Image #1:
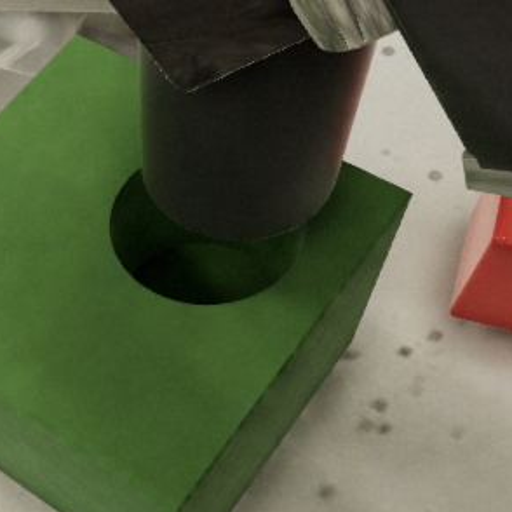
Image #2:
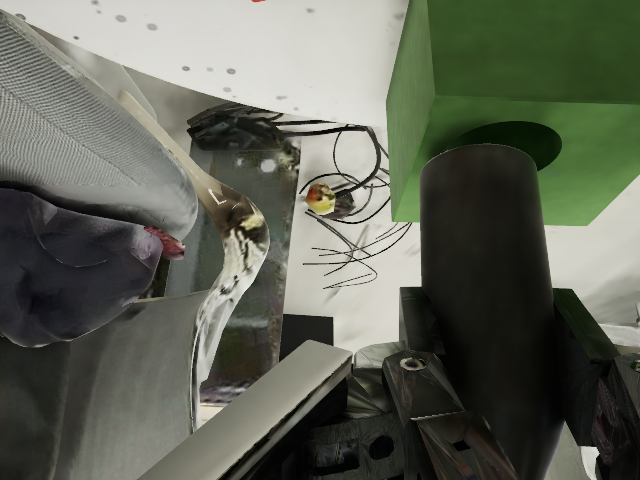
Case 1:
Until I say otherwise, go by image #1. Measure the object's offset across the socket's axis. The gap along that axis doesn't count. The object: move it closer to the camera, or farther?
Closer
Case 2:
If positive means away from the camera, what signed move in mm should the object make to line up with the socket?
-6.4 mm
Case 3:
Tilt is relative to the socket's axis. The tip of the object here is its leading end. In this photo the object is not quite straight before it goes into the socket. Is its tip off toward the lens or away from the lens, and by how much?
Toward the lens, 2°
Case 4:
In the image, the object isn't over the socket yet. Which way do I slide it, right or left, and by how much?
Left, 4.3 mm
